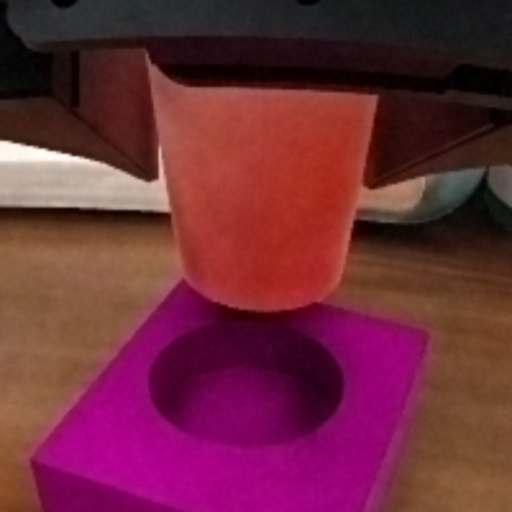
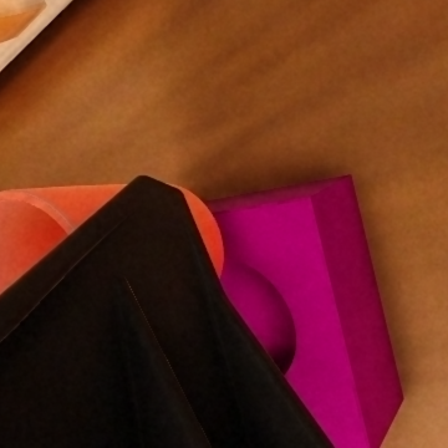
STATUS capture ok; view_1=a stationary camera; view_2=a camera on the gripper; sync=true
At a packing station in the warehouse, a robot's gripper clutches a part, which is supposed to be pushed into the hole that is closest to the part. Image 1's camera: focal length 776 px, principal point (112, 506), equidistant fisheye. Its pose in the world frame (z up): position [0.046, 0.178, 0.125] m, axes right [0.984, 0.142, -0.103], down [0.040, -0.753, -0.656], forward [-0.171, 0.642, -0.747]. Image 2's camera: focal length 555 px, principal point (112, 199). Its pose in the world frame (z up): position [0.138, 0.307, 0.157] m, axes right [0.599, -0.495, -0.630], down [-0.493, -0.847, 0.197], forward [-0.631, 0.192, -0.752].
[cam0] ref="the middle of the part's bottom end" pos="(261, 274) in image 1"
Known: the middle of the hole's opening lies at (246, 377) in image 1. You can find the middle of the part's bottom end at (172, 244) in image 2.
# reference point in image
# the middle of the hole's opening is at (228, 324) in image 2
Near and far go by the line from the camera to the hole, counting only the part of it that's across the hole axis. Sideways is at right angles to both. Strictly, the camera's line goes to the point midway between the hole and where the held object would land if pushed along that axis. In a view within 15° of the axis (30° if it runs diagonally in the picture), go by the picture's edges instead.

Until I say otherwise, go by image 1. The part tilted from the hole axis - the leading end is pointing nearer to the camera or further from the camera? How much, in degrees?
2° nearer

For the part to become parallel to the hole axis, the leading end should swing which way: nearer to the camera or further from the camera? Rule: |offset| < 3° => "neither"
neither

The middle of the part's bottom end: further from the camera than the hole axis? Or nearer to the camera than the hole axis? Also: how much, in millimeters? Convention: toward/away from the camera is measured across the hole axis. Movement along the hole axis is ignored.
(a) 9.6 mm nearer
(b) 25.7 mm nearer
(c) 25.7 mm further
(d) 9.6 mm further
c

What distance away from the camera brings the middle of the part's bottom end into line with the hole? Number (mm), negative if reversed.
-25.7

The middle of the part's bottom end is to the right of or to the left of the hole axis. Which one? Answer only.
Right

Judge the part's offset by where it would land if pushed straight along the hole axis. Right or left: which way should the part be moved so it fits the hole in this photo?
left
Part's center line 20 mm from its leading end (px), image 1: (263, 186)
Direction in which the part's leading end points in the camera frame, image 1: [0.09, 0.69, 0.72]
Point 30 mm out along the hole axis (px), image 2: (166, 372)
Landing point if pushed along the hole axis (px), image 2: (186, 237)
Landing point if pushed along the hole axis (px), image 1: (260, 301)
